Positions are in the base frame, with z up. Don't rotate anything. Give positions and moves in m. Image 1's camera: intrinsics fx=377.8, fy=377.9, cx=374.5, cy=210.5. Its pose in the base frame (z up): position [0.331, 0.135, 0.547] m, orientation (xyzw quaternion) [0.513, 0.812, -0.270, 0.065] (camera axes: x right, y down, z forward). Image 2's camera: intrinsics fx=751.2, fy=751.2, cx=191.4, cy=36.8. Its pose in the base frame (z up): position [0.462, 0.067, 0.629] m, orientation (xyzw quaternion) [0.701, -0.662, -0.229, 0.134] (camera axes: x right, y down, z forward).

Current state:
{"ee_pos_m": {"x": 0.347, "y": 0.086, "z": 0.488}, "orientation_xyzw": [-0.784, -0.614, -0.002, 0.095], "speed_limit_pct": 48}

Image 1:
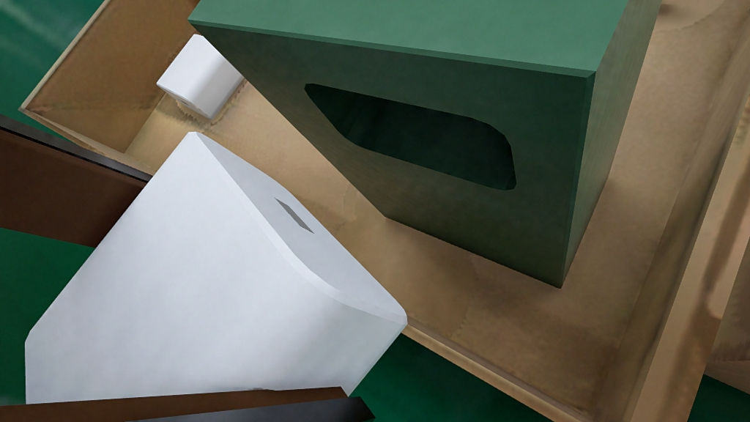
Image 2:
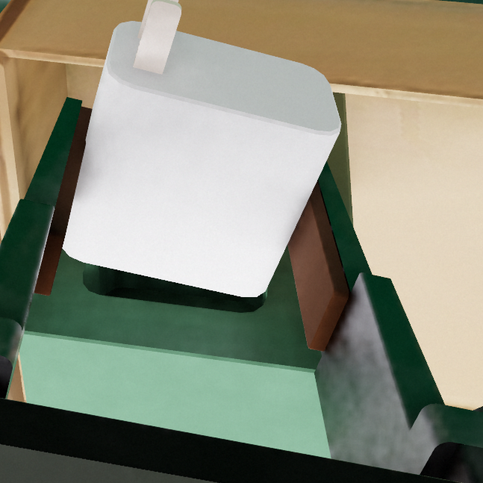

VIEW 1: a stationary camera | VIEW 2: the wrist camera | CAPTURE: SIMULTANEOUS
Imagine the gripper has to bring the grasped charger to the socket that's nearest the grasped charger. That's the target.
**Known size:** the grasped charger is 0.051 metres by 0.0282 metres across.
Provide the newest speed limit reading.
48%
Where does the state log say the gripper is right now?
{"x": 0.347, "y": 0.086, "z": 0.488}
